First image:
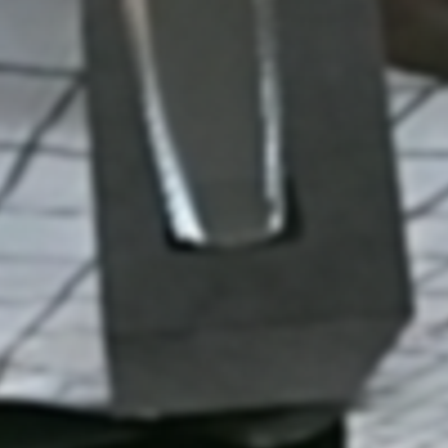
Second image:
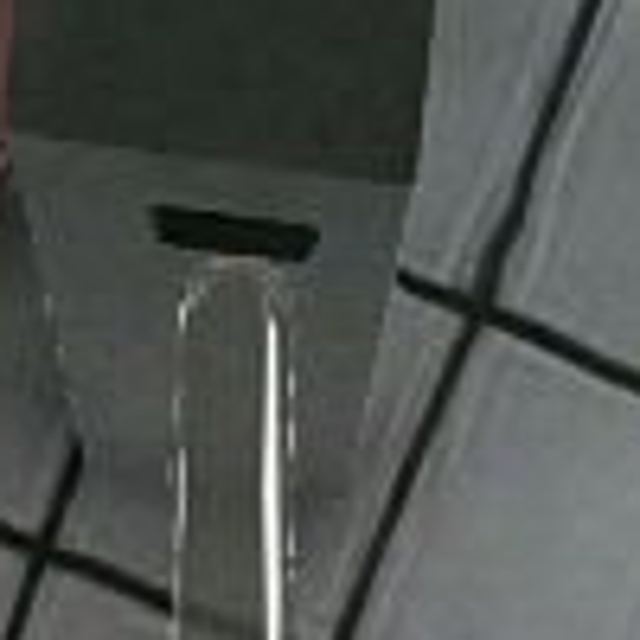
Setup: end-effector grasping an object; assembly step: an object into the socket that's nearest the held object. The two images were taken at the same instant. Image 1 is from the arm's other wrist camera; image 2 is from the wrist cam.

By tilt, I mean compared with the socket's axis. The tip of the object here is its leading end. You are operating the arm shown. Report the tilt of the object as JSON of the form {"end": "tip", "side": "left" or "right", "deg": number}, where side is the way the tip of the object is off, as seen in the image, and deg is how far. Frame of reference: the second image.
{"end": "tip", "side": "left", "deg": 5}
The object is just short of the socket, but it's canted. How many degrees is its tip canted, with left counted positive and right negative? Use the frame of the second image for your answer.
+5°
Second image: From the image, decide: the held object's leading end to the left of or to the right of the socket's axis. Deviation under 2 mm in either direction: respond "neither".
neither
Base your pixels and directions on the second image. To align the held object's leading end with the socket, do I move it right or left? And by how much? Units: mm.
left, 0.5 mm
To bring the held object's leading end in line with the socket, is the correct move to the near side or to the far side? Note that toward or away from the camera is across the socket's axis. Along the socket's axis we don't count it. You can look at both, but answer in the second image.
far side
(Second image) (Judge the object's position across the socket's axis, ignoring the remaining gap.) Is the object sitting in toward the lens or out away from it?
in
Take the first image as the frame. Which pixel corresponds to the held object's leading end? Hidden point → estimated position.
(231, 233)
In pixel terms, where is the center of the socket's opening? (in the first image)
(233, 213)
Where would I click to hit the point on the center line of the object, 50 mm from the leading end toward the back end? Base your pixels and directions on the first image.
(206, 43)
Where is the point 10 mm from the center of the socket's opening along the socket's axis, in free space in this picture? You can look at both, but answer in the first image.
(238, 184)
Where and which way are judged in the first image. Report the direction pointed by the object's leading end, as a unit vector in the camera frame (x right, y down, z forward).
[0.03, 0.34, 0.94]
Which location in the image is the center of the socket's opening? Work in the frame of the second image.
(233, 234)
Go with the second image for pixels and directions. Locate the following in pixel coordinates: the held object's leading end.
(236, 261)
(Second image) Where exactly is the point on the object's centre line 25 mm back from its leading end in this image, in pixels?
(231, 570)
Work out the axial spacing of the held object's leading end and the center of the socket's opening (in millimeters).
3.4 mm
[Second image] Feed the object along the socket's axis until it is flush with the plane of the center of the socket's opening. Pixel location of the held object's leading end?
(240, 218)
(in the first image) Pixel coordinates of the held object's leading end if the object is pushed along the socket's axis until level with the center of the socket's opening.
(229, 241)
